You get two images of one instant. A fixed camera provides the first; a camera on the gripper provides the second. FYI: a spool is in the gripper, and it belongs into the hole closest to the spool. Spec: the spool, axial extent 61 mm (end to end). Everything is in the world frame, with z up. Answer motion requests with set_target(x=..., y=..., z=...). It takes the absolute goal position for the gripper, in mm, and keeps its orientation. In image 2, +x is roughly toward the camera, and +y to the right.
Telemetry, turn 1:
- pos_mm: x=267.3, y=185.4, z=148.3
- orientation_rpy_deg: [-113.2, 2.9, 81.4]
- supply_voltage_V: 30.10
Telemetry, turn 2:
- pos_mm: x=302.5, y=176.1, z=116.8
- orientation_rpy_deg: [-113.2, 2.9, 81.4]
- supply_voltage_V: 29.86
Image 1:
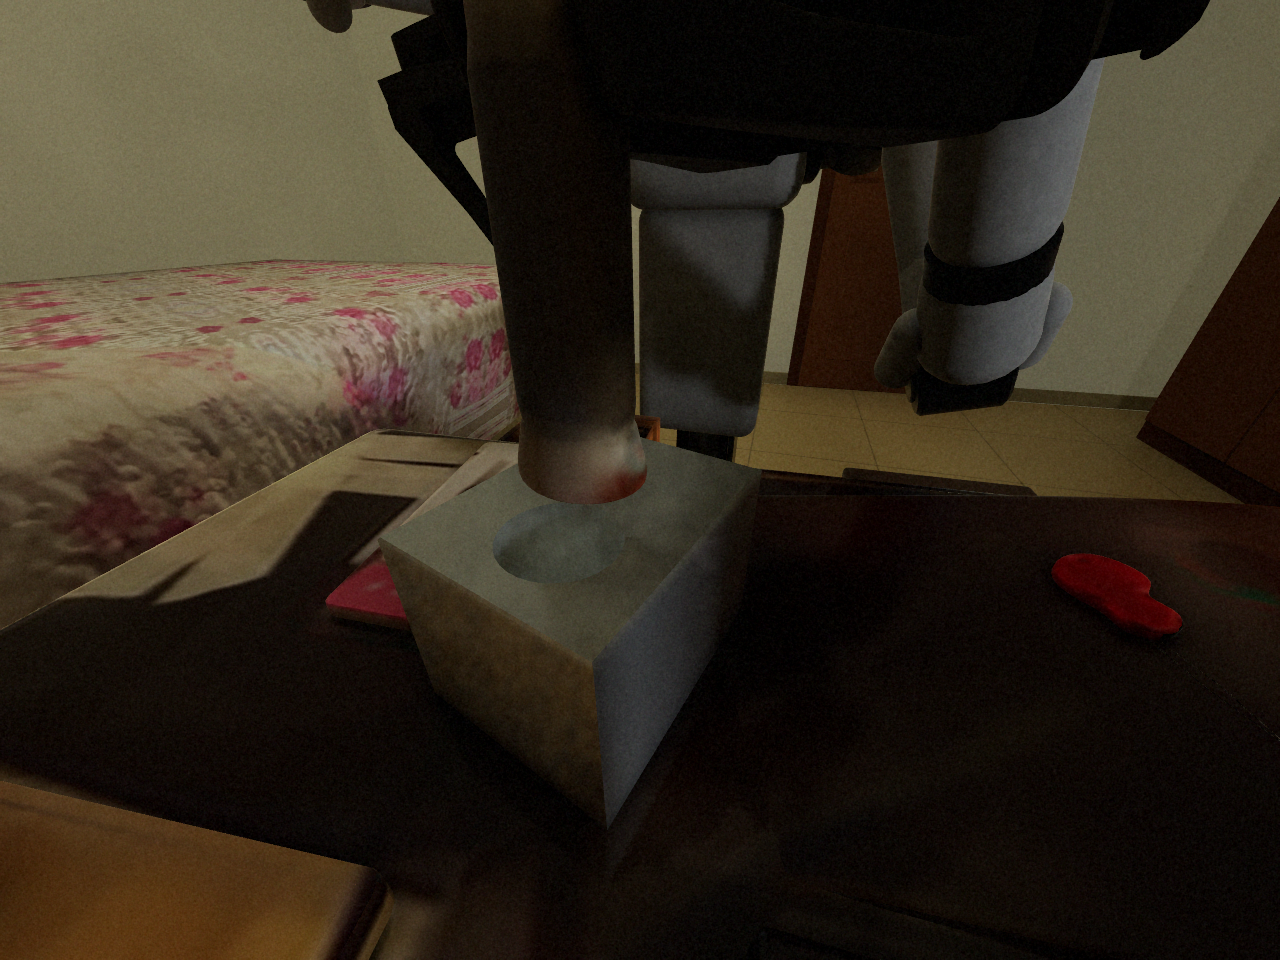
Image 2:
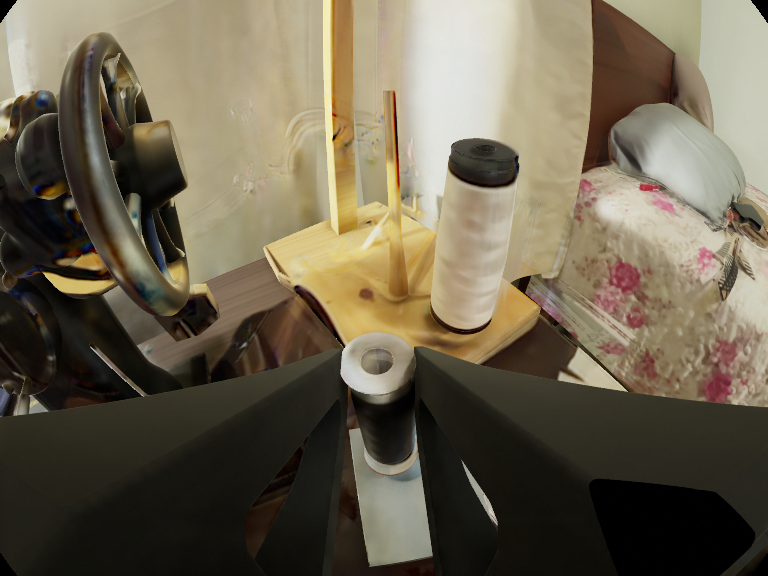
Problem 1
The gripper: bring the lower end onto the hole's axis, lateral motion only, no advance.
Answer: set_target(x=300.1, y=181.3, z=116.8)
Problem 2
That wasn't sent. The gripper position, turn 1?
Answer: x=267.3, y=185.4, z=148.3
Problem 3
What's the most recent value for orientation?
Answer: [-113.2, 2.9, 81.4]
